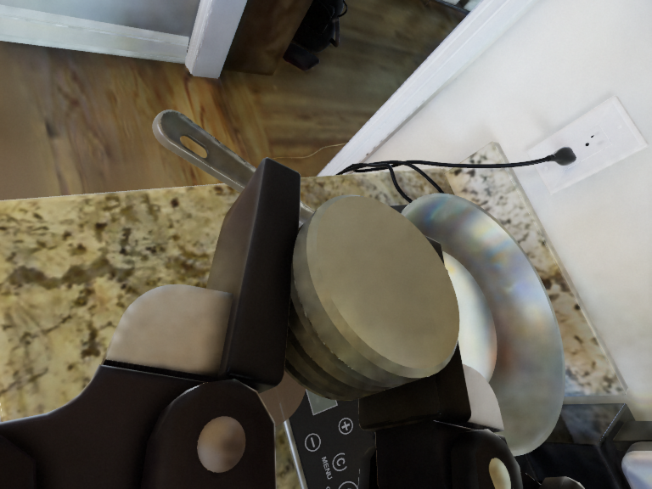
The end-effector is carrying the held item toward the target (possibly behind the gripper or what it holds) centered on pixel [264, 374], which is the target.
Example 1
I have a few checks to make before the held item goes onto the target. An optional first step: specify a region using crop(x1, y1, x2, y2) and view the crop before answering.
crop(90, 119, 460, 489)
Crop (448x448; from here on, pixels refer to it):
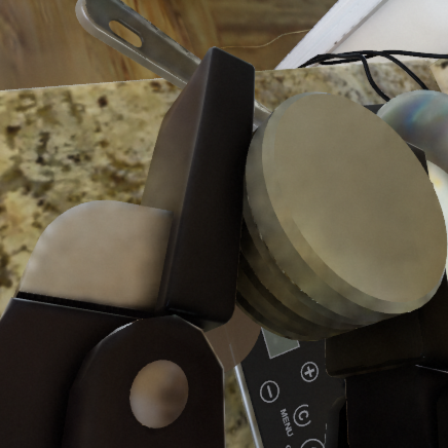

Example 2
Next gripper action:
Tilt the held item's tail end 7° toward the bottom of the picture and 7° nearer to the camera, pivoting on its leading end. Shift the held item 8.0 mm toward the bottom of the picture and 2.2 mm nearer to the camera. Then slide it straight on.
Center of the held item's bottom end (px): (293, 234)
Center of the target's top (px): (210, 309)
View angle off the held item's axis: 42°
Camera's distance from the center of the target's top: 9.7 cm
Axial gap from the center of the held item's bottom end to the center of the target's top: 34.5 mm
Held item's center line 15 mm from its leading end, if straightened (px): (355, 208)
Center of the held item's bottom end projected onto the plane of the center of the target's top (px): (210, 268)
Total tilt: 10°
